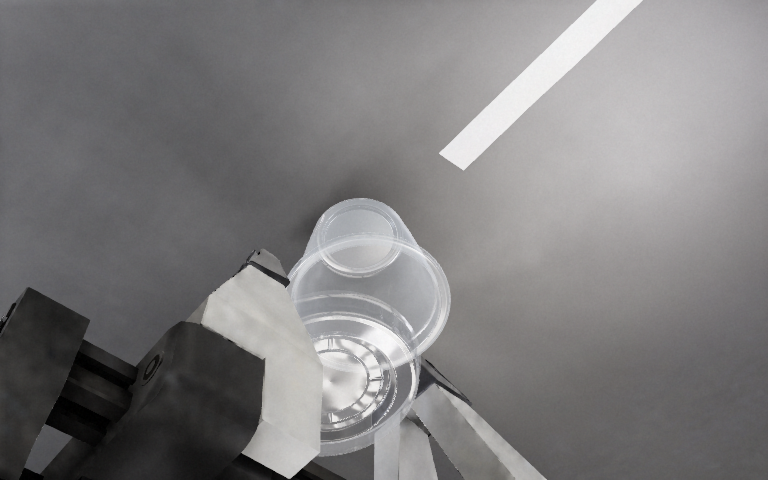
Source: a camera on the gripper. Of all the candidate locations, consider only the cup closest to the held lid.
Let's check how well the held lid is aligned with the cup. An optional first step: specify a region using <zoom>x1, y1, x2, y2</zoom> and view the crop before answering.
<zoom>150, 120, 510, 480</zoom>
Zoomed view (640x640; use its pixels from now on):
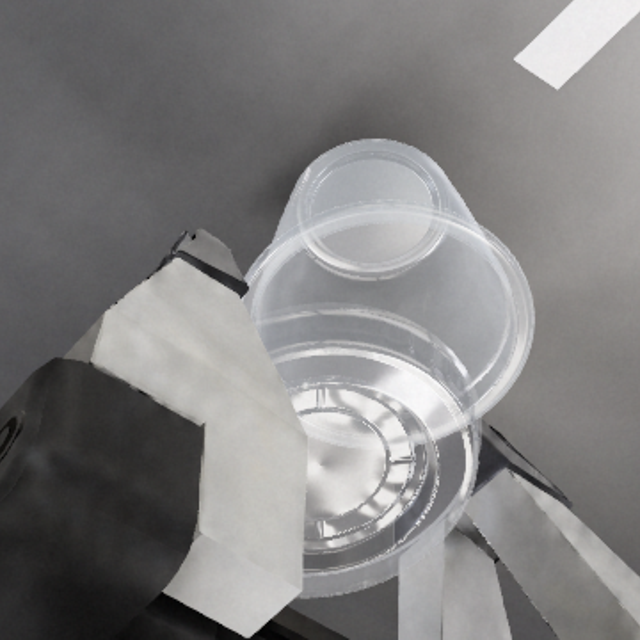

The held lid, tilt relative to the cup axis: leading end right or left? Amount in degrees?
left, 5°

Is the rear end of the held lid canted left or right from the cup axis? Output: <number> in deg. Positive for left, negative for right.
-5

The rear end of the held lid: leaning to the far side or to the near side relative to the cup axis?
near side

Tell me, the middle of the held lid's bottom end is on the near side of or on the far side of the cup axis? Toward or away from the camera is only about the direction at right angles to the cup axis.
far side

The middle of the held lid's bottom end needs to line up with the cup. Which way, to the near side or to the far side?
near side

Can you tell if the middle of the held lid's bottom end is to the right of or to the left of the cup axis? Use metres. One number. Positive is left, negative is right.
0.0104

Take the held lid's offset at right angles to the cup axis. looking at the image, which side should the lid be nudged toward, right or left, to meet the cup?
right

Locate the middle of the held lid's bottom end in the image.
(317, 446)

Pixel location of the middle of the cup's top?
(384, 336)

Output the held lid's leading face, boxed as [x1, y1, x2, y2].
[146, 301, 481, 575]

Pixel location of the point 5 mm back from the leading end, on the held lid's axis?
(321, 467)

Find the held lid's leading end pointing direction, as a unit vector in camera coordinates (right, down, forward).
[-0.16, -0.45, 0.88]

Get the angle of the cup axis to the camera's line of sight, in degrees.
36°

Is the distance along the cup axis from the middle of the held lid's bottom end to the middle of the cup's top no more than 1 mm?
no

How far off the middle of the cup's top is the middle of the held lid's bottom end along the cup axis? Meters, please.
0.0098 m

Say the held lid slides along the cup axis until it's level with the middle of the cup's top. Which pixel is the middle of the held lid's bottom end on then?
(316, 401)
